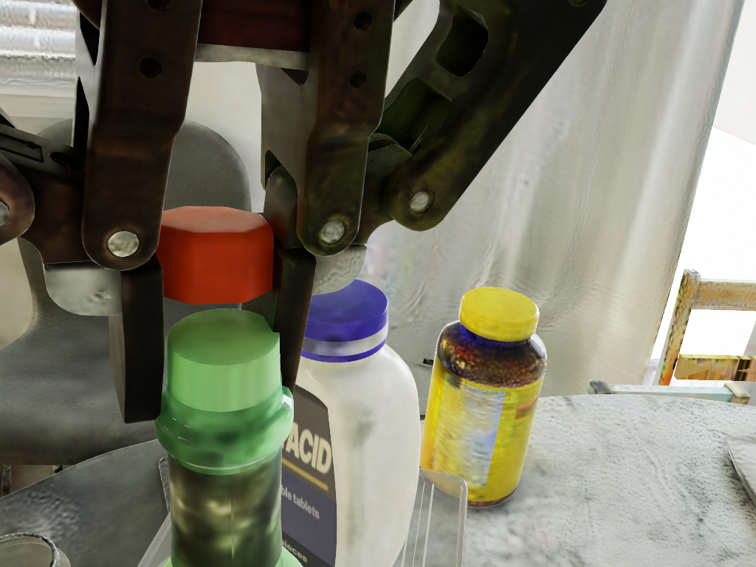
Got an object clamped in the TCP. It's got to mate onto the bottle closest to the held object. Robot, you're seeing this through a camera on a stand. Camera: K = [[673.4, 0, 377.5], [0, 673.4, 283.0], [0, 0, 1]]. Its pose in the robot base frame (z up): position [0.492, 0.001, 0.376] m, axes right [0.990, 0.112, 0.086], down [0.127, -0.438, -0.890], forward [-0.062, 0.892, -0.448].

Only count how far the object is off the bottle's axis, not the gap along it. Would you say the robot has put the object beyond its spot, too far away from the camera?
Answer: Yes

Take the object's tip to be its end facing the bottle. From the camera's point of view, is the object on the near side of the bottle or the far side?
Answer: The far side.

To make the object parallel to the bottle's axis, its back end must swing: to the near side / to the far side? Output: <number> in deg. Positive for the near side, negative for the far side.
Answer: 8

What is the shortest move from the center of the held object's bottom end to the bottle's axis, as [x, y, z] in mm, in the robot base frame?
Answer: [4.5, -5.4, 0.0]

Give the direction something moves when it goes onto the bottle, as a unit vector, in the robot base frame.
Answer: [0.00, 0.00, -1.00]

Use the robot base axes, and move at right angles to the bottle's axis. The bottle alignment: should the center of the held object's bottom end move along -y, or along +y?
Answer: -y

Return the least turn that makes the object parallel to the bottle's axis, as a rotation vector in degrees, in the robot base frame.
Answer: [8, 1, 0]

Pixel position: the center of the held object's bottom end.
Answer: (210, 283)

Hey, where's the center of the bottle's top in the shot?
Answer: (224, 334)

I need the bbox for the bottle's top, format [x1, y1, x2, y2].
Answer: [166, 308, 280, 365]

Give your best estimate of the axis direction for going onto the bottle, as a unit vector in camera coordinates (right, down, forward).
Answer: [-0.09, 0.89, 0.45]

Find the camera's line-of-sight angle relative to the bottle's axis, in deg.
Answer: 59°

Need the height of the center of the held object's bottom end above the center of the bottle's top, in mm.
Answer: 8.1 mm

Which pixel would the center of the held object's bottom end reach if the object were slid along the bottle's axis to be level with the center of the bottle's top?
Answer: (211, 318)

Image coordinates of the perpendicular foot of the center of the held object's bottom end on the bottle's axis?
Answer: (223, 298)

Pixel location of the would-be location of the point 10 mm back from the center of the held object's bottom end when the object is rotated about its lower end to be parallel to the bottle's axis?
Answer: (209, 237)
